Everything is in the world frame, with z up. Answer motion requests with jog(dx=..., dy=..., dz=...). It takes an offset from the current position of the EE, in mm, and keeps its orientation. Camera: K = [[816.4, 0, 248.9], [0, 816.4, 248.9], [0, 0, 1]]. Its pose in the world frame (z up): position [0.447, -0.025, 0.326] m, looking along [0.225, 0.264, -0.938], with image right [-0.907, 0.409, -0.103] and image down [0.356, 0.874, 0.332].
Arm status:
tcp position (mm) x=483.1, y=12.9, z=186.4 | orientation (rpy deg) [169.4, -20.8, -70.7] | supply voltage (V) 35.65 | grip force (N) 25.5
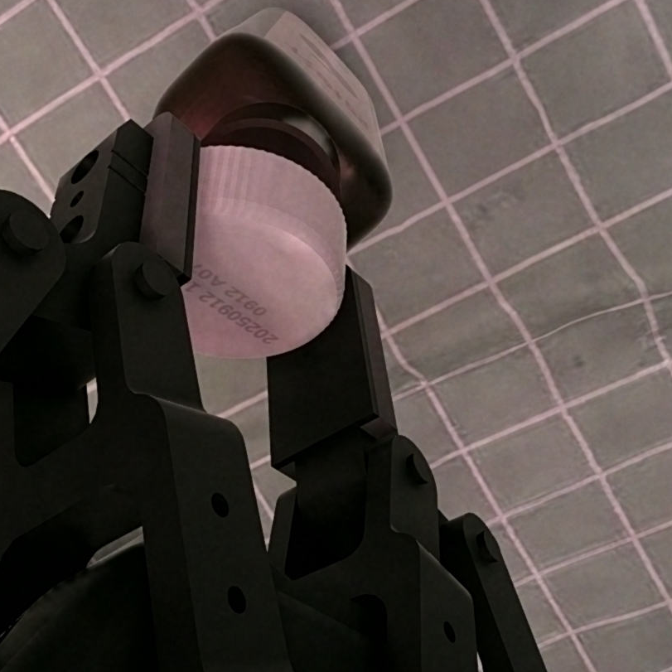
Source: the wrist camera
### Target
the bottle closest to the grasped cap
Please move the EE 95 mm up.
jog(dx=0.0, dy=0.0, dz=95.0)

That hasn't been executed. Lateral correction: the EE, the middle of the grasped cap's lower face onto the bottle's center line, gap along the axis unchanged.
jog(dx=-2.4, dy=1.1, dz=0.0)

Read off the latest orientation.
[169.4, -20.8, -70.7]
